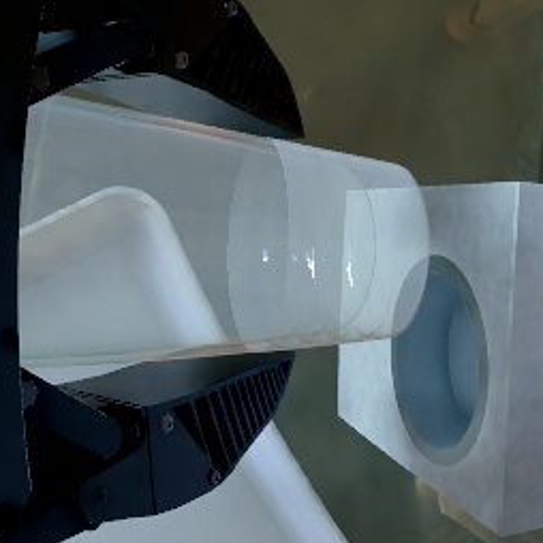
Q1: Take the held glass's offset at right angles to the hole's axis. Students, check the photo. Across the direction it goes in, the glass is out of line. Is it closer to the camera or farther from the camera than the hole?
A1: Closer
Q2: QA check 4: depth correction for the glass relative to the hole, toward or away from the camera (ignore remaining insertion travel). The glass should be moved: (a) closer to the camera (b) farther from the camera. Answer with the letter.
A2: b
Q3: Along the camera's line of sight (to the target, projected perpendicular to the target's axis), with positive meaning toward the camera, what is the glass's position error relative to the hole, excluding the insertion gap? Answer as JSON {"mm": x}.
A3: {"mm": 7.6}
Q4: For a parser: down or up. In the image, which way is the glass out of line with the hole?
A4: up
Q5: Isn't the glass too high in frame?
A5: Yes
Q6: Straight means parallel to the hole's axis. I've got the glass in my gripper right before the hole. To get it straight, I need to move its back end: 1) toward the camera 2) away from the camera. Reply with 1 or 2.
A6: 2
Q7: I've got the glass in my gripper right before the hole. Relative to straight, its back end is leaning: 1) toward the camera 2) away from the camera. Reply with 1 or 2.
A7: 1
